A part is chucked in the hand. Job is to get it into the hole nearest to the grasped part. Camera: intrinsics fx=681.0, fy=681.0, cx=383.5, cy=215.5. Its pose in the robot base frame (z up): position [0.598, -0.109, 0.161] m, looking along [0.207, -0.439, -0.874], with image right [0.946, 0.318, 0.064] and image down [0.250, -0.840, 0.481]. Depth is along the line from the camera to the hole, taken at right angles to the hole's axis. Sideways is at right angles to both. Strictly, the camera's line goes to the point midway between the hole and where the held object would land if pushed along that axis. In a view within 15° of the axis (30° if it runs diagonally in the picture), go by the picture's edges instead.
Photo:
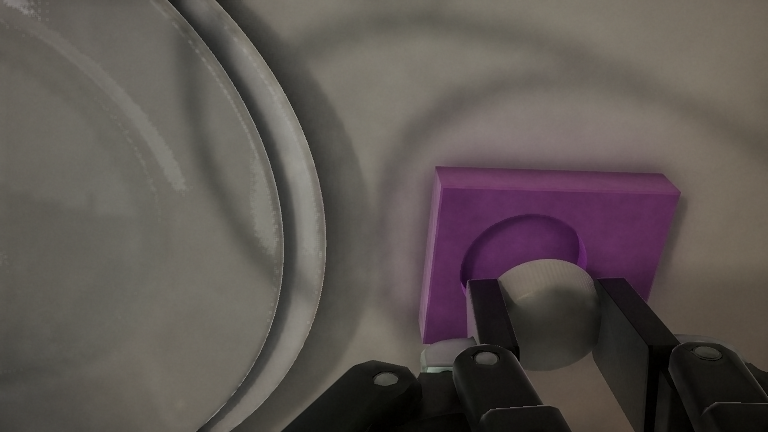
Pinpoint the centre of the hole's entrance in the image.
[523, 270]
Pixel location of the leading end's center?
[539, 305]
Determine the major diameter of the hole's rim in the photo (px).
129 px
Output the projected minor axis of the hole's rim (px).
103 px
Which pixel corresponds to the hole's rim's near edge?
[501, 220]
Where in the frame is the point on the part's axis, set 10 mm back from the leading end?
[549, 332]
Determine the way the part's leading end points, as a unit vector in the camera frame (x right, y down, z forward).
[-0.04, -0.53, 0.84]
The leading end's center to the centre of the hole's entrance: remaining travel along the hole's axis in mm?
13 mm
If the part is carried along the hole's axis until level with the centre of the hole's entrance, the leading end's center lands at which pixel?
[526, 275]
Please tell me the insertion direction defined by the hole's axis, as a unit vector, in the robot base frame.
[0.00, 0.00, -1.00]
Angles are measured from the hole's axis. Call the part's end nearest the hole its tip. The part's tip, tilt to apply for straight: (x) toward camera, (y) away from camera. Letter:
y
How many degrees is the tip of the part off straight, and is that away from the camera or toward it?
2.6°, toward the camera
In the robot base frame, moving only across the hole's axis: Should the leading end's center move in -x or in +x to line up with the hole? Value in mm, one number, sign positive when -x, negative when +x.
+1
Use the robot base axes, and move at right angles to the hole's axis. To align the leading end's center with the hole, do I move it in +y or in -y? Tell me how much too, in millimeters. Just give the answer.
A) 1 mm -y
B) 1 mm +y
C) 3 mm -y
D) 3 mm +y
B
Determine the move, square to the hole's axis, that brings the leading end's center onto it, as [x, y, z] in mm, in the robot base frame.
[-1.4, 1.4, 0.0]
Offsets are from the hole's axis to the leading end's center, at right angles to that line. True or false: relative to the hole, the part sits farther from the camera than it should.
True
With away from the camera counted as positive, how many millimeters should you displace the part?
-2 mm
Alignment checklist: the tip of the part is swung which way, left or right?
right
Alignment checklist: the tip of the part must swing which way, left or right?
left
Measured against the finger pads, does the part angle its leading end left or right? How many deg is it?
left, 3.0°
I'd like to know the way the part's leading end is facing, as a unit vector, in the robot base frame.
[0.00, 0.07, -1.00]
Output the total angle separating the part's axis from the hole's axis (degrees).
3.8°
